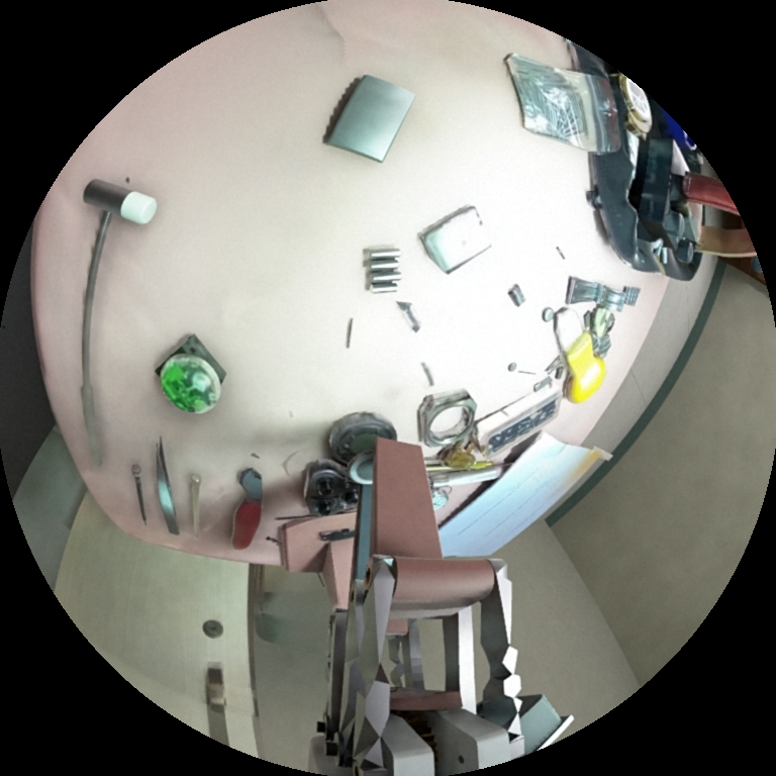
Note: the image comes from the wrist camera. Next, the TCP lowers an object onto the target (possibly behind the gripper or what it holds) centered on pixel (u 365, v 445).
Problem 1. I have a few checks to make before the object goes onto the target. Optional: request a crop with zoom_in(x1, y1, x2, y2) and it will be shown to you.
zoom_in(320, 390, 430, 500)
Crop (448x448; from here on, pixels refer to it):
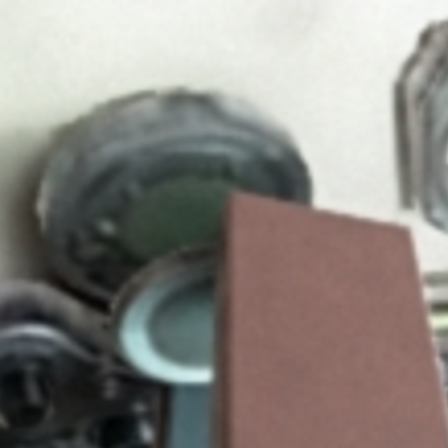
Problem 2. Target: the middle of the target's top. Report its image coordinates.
(183, 226)
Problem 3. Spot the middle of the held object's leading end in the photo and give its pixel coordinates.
(210, 306)
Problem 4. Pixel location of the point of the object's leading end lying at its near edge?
(190, 240)
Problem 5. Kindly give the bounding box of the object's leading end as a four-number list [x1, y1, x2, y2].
[109, 235, 308, 368]
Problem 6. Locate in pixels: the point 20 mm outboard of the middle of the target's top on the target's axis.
(223, 359)
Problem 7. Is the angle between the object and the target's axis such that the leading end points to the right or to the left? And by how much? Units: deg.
Right, 2°
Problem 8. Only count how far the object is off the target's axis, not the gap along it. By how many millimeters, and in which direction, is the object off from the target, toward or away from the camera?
4.2 mm away from the camera
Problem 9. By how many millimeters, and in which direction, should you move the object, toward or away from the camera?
4.2 mm toward the camera
